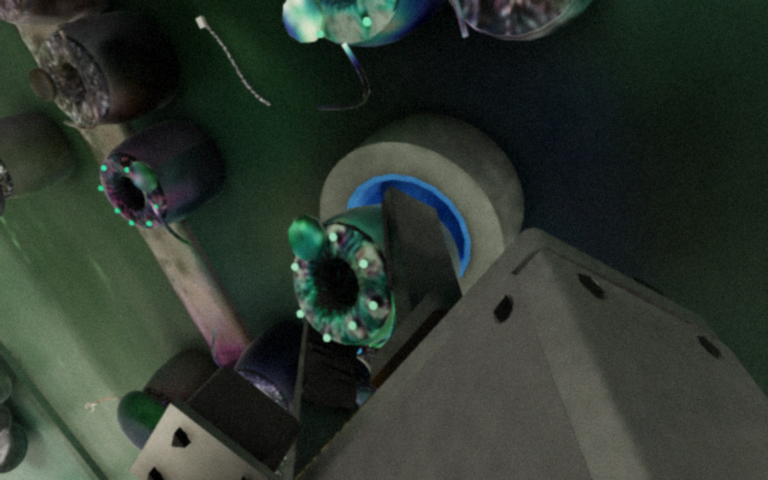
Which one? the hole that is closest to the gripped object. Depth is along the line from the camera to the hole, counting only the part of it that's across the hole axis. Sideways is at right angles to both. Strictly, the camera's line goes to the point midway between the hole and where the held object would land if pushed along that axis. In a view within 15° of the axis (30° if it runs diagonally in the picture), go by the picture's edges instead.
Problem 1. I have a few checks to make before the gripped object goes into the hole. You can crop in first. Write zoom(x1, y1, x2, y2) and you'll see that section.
zoom(270, 110, 600, 440)
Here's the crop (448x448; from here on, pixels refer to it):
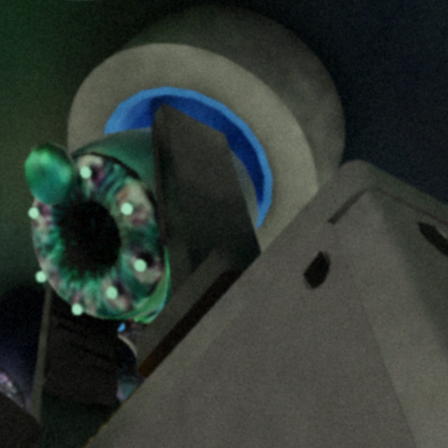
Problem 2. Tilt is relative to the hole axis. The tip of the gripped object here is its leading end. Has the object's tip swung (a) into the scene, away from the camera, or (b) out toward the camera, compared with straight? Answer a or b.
a
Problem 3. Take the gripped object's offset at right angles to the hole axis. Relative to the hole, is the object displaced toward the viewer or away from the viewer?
Away from the viewer
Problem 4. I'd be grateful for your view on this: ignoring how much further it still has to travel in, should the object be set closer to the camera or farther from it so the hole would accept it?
closer
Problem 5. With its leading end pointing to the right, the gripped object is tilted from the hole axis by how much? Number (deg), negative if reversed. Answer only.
+19
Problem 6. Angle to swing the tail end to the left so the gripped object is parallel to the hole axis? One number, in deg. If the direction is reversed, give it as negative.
-19
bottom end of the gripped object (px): (188, 206)
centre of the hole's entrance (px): (183, 172)
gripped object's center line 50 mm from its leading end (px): (82, 239)
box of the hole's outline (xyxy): [109, 95, 263, 242]
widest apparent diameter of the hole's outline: 169 px
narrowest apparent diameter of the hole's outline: 132 px
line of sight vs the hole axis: 39 degrees
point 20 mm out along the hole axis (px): (156, 205)
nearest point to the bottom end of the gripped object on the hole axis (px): (170, 187)
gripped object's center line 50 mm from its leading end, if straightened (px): (112, 309)
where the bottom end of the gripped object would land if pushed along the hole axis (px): (200, 191)
